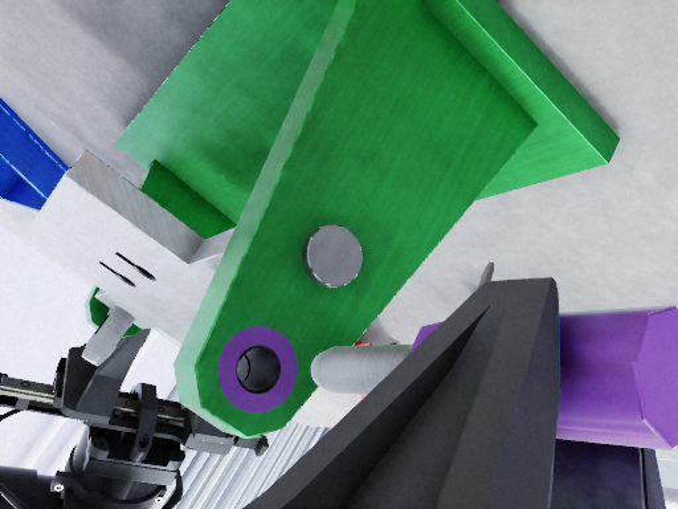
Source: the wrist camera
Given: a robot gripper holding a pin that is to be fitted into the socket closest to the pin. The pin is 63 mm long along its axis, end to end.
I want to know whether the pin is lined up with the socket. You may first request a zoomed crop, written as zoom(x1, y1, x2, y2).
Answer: zoom(240, 260, 450, 470)
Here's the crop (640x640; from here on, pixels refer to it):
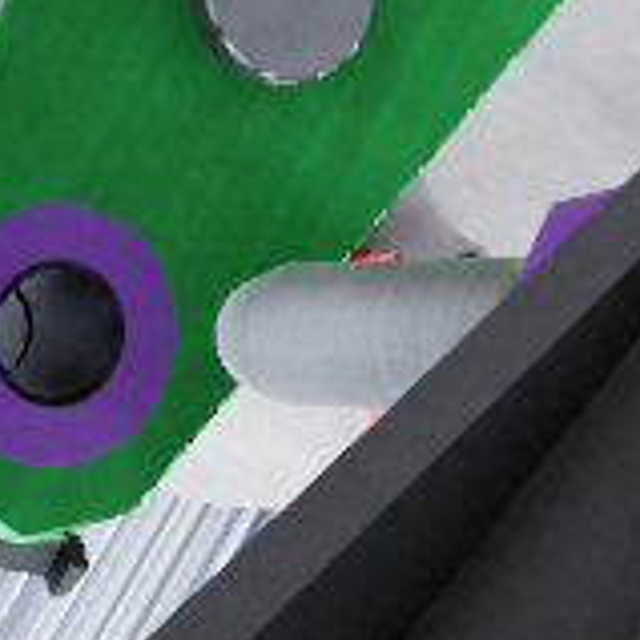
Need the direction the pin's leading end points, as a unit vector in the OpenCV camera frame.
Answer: [-0.60, 0.12, 0.79]
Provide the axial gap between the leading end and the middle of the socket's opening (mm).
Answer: 29.0
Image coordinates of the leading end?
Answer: [255, 333]
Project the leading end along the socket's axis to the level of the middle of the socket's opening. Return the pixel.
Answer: [64, 329]
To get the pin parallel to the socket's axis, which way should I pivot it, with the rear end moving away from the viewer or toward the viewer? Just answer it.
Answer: Toward
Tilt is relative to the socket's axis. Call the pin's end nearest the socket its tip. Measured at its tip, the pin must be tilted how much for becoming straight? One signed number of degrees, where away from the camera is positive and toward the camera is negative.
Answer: +8.3°
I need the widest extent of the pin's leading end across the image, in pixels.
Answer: 117
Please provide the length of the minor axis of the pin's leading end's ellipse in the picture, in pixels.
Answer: 93
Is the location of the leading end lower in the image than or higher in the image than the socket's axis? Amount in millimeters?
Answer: 0.3 mm higher
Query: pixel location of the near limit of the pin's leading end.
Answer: [208, 332]
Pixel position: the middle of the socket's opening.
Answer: [57, 333]
